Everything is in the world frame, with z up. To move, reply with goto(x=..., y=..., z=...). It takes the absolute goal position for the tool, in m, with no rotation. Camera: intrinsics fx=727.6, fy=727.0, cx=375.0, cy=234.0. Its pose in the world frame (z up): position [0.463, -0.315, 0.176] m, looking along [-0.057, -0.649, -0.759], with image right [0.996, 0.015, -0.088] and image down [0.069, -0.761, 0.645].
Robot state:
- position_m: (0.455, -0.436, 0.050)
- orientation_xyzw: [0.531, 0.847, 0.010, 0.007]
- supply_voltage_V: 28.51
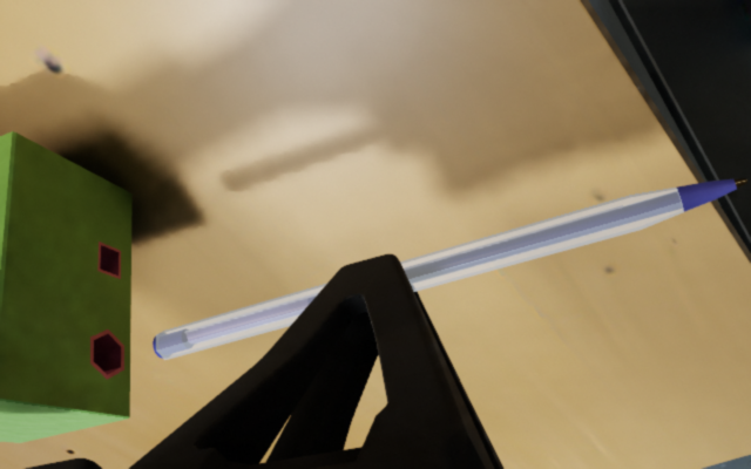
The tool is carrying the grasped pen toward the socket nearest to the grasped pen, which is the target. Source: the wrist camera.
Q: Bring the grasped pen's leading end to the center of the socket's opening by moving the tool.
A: goto(x=0.440, y=-0.440, z=0.050)
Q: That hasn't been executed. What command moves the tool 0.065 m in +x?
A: goto(x=0.520, y=-0.436, z=0.050)
